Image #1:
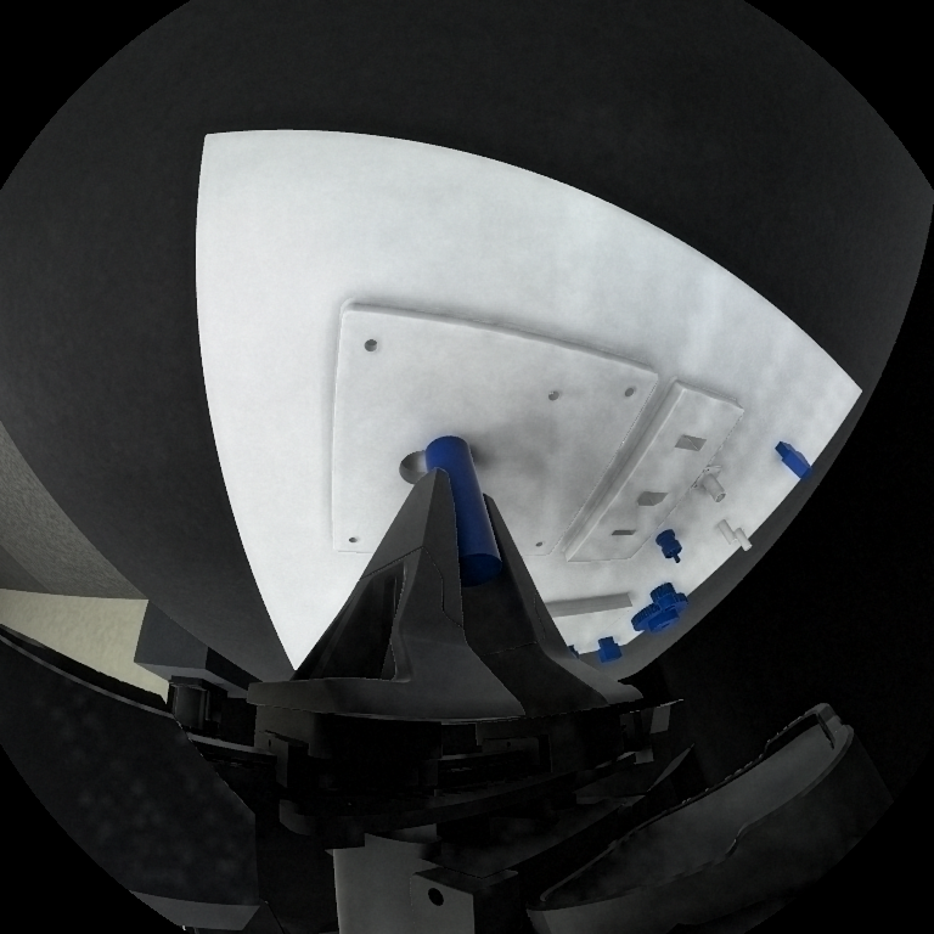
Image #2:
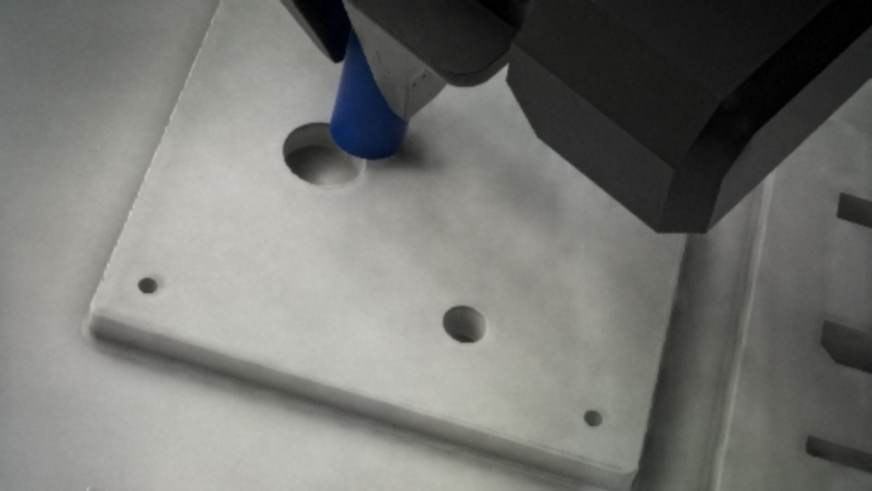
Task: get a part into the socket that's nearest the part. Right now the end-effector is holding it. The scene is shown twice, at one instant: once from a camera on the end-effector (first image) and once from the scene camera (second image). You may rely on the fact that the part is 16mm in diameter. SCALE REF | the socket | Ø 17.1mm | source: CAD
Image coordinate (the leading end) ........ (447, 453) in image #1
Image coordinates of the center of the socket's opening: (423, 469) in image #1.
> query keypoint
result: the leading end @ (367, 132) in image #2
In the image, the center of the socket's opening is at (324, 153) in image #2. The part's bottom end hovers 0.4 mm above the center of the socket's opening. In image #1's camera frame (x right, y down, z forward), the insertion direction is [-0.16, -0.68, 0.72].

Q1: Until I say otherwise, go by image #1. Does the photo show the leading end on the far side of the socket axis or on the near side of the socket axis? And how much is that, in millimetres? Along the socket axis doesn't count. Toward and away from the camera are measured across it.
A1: near side, 6.2 mm

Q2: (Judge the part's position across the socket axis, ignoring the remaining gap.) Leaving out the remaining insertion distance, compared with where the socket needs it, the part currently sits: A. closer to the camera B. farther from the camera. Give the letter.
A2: A

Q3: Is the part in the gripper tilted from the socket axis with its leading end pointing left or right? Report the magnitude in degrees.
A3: left, 1°

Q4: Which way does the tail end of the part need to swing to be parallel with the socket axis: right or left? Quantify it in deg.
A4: left, 1°

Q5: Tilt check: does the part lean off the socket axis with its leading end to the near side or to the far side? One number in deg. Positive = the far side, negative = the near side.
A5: 1
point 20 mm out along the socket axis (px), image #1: (428, 511)
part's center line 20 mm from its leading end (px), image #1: (455, 494)
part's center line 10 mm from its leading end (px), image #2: (375, 100)
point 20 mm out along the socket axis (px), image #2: (338, 89)
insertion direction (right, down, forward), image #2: [-0.18, 0.61, 0.77]
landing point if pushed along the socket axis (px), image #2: (366, 133)
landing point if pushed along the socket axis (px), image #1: (446, 452)

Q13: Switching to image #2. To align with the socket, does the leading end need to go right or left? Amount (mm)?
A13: left, 7.6 mm

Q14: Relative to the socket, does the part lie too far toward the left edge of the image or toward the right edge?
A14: It lies too far toward the right edge.
